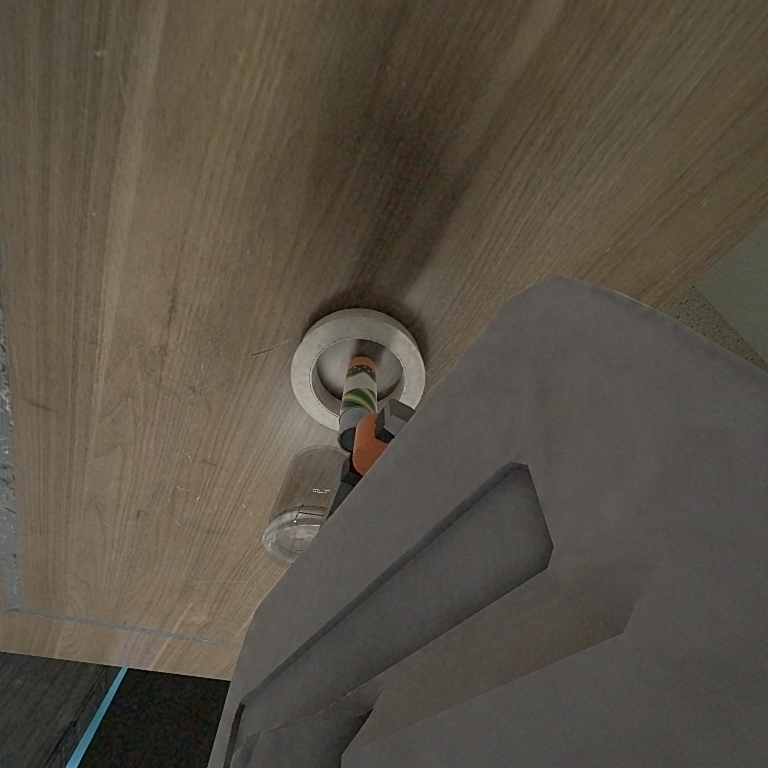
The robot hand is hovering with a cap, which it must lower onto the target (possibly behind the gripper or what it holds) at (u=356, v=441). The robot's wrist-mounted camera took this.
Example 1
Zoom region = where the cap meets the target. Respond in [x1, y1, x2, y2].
[300, 340, 440, 480]
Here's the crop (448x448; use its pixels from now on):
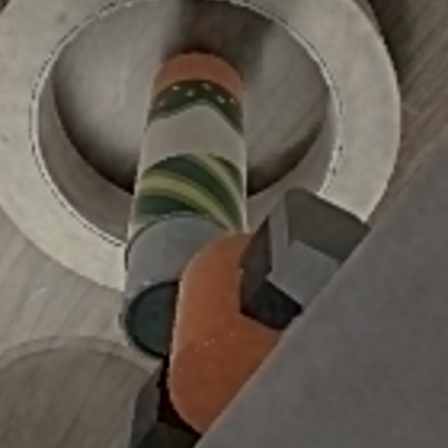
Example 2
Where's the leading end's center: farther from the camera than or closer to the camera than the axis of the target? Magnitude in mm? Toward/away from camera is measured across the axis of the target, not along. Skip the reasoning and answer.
closer, 14.3 mm
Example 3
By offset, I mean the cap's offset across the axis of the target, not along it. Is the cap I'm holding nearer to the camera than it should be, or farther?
It's nearer than it should be.
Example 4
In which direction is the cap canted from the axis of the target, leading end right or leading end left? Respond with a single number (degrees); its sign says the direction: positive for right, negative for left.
2.0
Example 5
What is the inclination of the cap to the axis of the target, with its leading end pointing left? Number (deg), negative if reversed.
-2.0
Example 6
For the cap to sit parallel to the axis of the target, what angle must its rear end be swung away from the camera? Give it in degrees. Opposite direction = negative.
1.7
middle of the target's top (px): (181, 323)
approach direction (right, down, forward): [-0.04, -0.51, 0.86]
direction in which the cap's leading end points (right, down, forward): [0.00, -0.48, 0.88]
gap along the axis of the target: 7.4 mm
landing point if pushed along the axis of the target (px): (252, 266)
